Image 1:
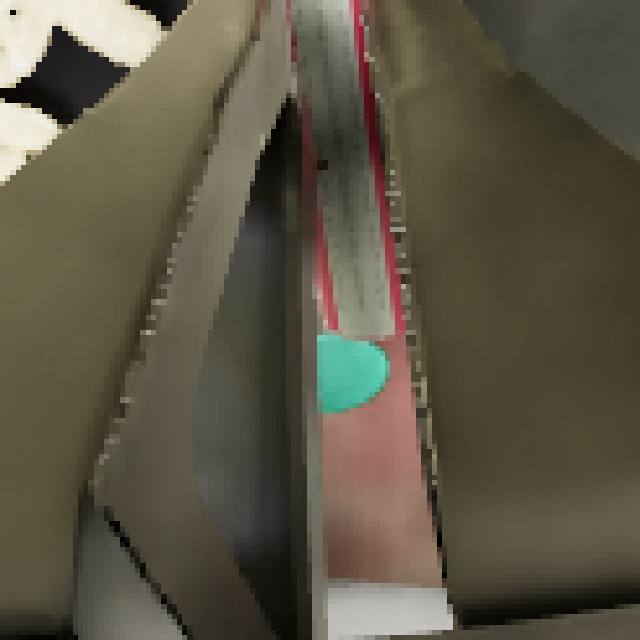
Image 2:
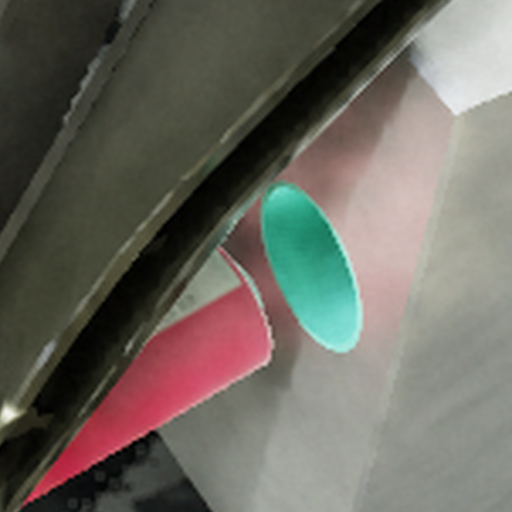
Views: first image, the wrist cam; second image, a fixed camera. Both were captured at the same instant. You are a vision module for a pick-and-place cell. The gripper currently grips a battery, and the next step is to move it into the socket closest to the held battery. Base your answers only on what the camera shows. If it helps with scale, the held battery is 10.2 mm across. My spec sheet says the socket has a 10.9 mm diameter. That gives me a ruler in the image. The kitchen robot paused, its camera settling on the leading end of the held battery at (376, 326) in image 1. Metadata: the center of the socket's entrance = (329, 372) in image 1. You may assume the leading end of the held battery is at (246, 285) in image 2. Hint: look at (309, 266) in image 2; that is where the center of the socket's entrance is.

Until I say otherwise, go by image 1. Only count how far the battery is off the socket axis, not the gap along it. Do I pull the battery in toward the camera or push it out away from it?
Pull it in toward the camera, 4 mm.
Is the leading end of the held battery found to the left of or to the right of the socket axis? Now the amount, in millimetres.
right, 5 mm
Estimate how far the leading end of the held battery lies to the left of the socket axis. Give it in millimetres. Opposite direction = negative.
-5
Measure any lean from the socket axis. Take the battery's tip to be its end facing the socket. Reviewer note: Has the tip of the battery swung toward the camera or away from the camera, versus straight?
The tip has swung 10° toward the camera.
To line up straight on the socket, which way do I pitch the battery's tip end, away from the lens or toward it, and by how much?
Away from the lens, 10°
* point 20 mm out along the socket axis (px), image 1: (301, 211)
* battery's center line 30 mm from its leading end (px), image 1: (336, 46)
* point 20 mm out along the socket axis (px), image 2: (37, 379)
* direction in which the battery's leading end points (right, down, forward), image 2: [0.87, -0.49, 0.09]
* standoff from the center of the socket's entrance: 2 mm
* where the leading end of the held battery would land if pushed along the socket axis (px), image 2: (270, 275)
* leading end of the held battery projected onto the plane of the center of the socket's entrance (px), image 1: (378, 340)
